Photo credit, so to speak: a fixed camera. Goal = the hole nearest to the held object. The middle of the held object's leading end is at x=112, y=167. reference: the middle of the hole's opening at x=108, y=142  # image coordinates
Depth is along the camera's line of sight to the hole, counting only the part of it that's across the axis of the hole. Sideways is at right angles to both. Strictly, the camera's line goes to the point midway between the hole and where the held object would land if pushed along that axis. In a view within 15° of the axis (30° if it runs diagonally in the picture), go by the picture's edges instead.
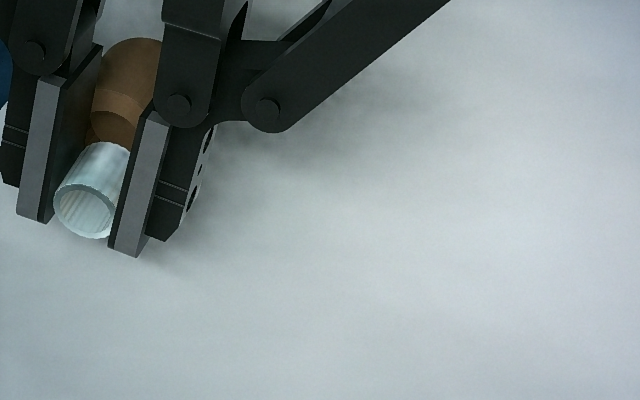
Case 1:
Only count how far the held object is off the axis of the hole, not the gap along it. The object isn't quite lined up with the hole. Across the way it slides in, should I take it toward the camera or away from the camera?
toward
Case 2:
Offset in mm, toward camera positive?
-3.7 mm
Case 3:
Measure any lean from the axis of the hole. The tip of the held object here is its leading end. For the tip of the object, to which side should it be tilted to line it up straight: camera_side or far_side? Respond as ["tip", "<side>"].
["tip", "far_side"]
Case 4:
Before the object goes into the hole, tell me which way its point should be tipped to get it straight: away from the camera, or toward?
Away
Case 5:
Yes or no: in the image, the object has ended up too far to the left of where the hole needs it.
No
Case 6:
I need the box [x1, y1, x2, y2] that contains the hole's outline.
[74, 110, 142, 173]
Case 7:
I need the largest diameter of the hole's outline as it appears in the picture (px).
73 px
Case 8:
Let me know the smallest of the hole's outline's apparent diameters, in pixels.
58 px
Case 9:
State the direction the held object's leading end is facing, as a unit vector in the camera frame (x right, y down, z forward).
[0.28, -0.60, 0.75]
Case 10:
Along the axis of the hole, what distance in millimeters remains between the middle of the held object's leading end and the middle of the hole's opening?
2.0 mm
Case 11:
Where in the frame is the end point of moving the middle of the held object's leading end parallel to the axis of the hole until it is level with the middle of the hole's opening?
x=115, y=163
